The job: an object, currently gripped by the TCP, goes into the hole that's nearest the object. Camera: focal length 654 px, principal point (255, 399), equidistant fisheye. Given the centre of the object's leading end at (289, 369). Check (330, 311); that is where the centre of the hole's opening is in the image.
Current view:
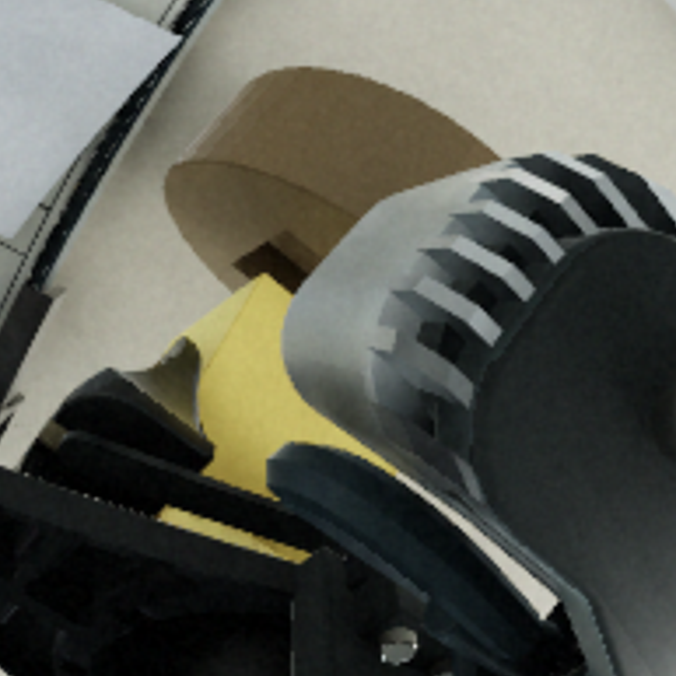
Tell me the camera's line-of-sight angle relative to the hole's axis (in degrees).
72 degrees
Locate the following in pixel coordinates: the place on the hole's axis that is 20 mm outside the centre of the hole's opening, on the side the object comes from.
(294, 362)
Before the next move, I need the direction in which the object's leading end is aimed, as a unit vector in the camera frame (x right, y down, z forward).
[0.41, -0.79, 0.46]
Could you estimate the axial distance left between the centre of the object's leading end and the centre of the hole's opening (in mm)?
22.6 mm
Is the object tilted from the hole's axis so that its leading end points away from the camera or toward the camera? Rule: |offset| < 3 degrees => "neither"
Away
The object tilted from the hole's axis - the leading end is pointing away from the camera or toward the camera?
Away
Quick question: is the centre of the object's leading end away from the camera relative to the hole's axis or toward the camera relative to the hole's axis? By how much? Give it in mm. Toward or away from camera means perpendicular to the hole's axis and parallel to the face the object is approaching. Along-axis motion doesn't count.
Can't tell exactly from this view: probably between 12.0 mm toward and 3.0 mm away. I'd look again from closer, or from another side.
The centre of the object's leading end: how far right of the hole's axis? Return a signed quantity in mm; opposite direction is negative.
0.1
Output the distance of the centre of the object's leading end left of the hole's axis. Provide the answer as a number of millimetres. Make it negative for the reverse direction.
-0.1
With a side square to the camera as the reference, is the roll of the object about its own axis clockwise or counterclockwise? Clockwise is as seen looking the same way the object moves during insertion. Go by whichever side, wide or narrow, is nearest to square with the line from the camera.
Clockwise
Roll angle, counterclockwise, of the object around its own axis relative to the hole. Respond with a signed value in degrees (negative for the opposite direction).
-3
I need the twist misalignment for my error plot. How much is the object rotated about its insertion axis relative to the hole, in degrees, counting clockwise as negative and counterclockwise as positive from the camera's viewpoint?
-3°
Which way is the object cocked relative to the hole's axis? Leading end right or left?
Left
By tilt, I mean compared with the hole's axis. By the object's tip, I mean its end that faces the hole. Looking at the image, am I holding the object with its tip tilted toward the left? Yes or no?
Yes
